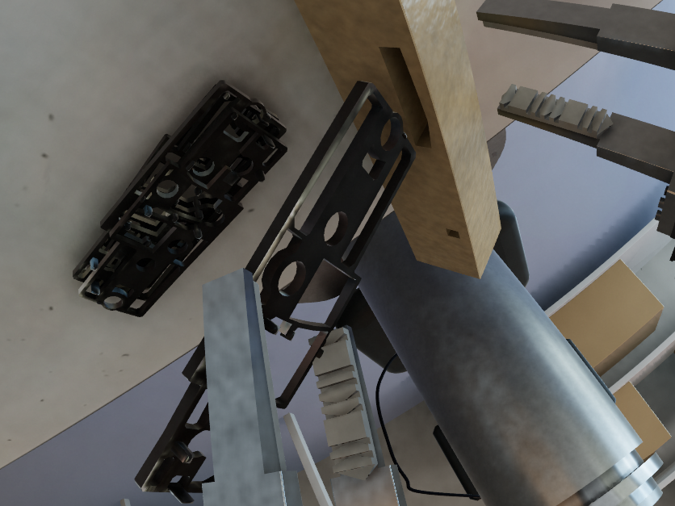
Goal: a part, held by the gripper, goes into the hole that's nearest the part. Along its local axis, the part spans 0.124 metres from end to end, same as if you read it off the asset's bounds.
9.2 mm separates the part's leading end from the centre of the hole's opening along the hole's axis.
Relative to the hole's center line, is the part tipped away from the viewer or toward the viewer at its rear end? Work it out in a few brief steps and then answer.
If it were straight, the part would be seen about 55° from end-on
It's seen about 68° from end-on
Its rear end leans 68 - 55 = 13° away from the viewer, so its leading end points toward the viewer
Answer: away

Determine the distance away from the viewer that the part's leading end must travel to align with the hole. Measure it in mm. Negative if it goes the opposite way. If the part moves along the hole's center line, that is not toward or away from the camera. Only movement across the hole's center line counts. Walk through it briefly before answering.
Leading end at (395, 113), hole at (410, 101)
Gap along the axis ≈ 9.2 mm
Pushed straight in, it lands at (407, 91)
Its miss has a component of 7.4 px toward the viewer
Scale that way ≈ 2.03 px/mm
Offset = 7.4 / 2.03 = 3.6 mm
Answer: +3.6
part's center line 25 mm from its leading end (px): (353, 188)
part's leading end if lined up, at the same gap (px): (397, 123)
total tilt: 13°
